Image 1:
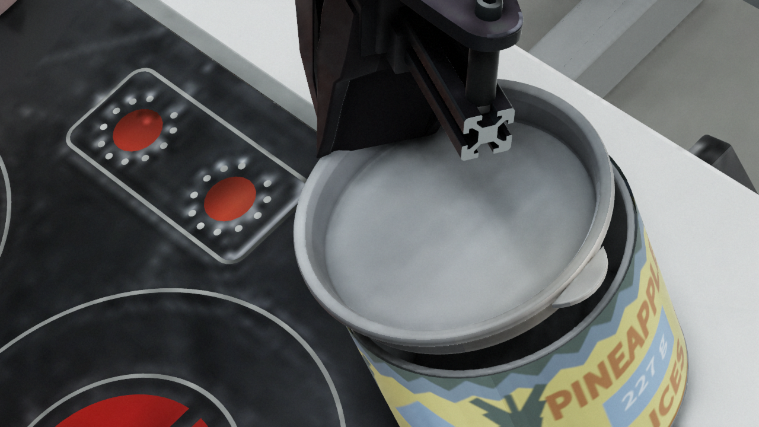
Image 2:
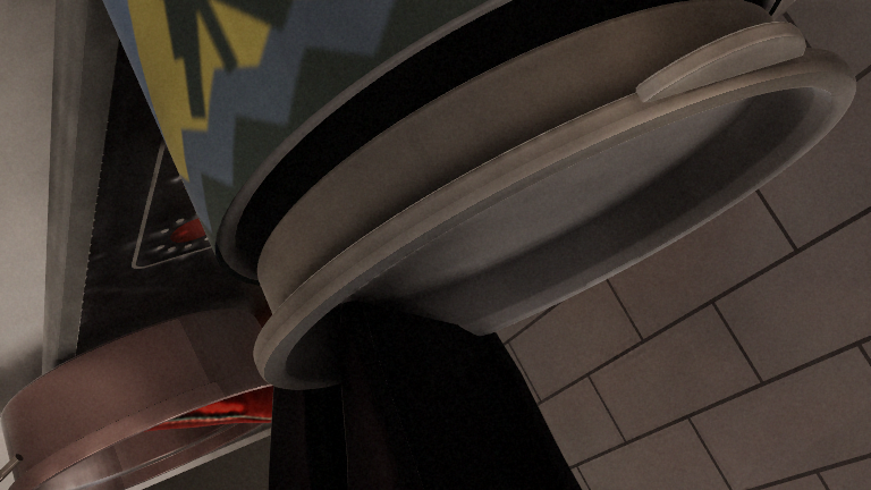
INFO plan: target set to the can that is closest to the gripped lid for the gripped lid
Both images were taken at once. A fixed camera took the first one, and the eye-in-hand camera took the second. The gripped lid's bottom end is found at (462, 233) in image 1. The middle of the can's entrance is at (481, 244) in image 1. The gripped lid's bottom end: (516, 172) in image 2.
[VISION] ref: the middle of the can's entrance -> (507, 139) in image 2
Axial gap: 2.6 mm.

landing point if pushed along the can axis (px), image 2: (504, 151)
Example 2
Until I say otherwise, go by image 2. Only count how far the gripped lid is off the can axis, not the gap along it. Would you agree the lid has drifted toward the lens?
No
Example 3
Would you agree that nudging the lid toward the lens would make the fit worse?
No
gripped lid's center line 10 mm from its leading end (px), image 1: (450, 203)
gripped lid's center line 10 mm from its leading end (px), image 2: (558, 255)
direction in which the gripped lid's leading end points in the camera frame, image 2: [-0.42, -0.88, 0.25]
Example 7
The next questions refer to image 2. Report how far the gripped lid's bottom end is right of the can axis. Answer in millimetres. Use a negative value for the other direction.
-0.8
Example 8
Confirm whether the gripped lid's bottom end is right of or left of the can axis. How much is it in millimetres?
0.8 mm left
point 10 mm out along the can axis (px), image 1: (468, 215)
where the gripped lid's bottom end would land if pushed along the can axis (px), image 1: (465, 241)
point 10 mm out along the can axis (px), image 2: (552, 223)
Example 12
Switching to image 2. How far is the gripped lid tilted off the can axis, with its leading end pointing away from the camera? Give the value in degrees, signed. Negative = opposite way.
1
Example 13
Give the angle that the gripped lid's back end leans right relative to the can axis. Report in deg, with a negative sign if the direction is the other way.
-1
